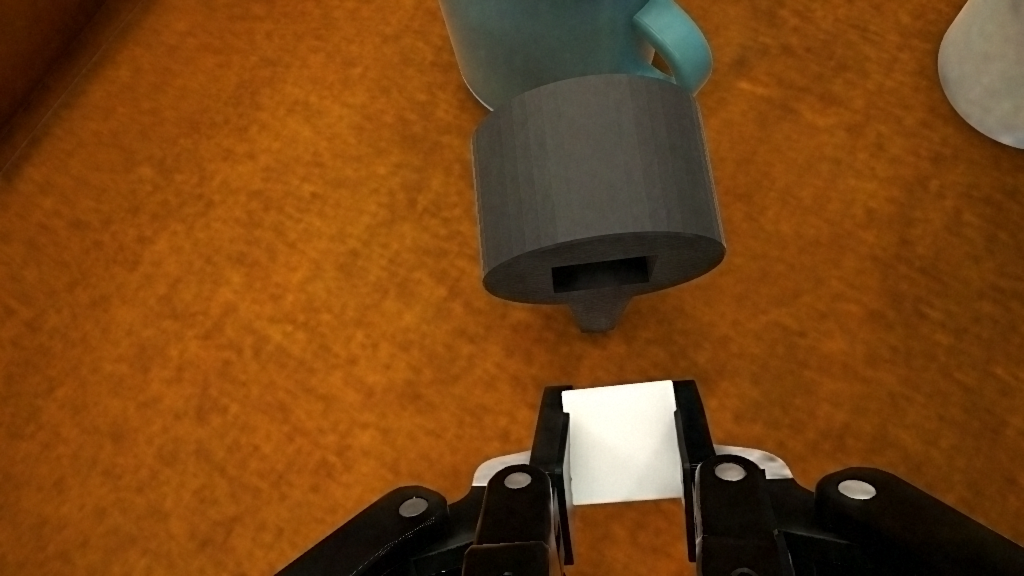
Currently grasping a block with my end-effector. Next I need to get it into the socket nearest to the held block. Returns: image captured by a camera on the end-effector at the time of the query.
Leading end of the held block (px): (618, 390)
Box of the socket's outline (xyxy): [548, 254, 659, 293]
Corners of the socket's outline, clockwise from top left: (548, 267), (659, 254), (649, 282), (554, 293)
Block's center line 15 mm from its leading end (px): (626, 455)
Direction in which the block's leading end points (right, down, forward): [-0.08, -0.96, 0.26]
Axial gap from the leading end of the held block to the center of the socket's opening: 27.9 mm
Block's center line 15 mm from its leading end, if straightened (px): (627, 455)
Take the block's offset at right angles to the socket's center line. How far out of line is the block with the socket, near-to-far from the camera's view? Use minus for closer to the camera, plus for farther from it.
+2.0 mm
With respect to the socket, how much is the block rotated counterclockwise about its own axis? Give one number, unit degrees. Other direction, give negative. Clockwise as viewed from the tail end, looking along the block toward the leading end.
5
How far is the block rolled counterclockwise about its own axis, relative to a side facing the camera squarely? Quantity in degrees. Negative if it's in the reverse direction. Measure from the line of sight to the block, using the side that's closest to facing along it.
2
